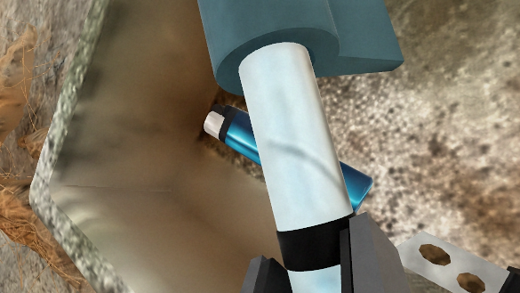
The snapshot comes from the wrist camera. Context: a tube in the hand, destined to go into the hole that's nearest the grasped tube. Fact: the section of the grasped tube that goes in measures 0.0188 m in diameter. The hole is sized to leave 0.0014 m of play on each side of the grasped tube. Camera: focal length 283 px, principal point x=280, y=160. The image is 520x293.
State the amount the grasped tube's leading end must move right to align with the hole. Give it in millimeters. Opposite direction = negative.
1.0
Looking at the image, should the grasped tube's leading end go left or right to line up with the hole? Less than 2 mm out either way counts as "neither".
neither
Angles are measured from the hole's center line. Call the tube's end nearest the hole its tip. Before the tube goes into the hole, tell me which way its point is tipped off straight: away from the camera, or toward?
Toward
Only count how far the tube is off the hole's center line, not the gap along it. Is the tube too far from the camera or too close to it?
Too close to the camera, by 5.8 mm.
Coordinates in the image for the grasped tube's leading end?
x=273, y=62
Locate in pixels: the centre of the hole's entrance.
x=278, y=68
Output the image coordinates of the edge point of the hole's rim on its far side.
x=282, y=84
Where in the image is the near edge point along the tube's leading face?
x=268, y=44
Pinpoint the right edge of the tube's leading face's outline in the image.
x=308, y=52
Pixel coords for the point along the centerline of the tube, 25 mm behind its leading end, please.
x=297, y=153
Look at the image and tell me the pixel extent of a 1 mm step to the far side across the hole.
1.6
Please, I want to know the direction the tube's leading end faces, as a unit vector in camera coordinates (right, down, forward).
[-0.25, -0.96, 0.12]
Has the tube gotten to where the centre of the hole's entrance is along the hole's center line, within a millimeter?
Yes
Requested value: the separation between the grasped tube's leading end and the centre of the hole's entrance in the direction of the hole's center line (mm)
0.9
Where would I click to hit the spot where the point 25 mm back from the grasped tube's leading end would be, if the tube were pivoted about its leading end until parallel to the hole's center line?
x=297, y=153
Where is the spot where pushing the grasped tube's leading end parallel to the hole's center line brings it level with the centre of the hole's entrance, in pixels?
x=272, y=59
